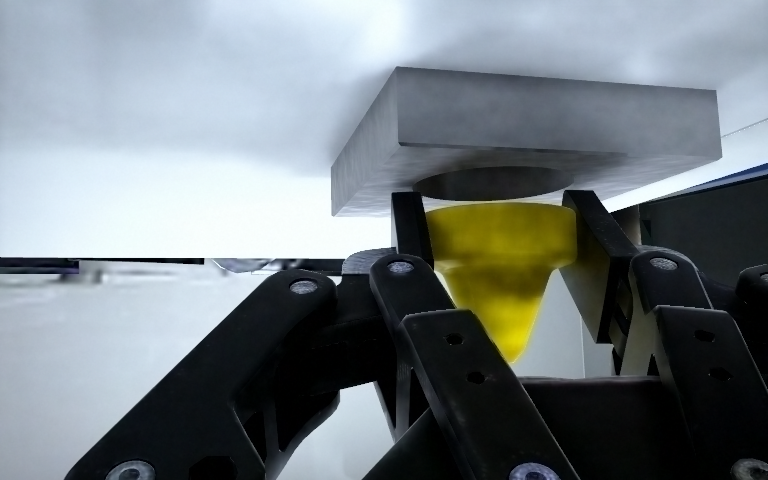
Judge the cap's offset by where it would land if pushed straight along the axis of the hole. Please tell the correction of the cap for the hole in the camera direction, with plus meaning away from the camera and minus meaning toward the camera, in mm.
+2.0 mm
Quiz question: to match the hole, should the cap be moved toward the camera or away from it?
Away from it
